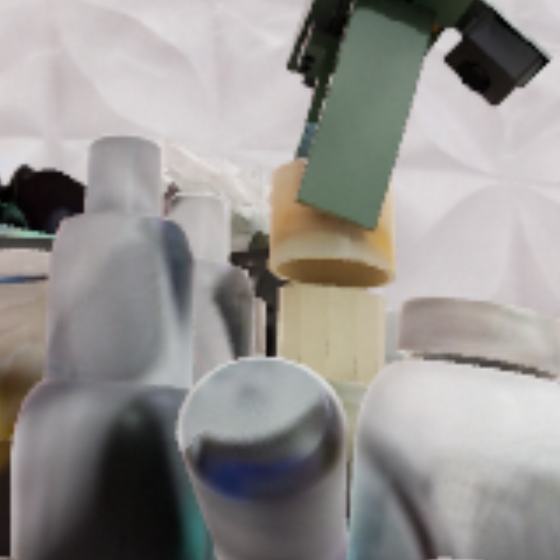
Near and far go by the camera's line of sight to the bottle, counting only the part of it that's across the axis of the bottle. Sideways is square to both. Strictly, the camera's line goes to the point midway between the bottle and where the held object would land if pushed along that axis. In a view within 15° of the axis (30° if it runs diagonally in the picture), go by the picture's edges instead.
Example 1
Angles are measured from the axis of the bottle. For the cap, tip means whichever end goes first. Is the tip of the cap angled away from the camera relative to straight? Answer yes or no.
no
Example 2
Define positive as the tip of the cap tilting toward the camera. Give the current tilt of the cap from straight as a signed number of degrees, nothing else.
7.3
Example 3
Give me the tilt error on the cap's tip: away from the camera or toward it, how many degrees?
Toward the camera, 7.3°
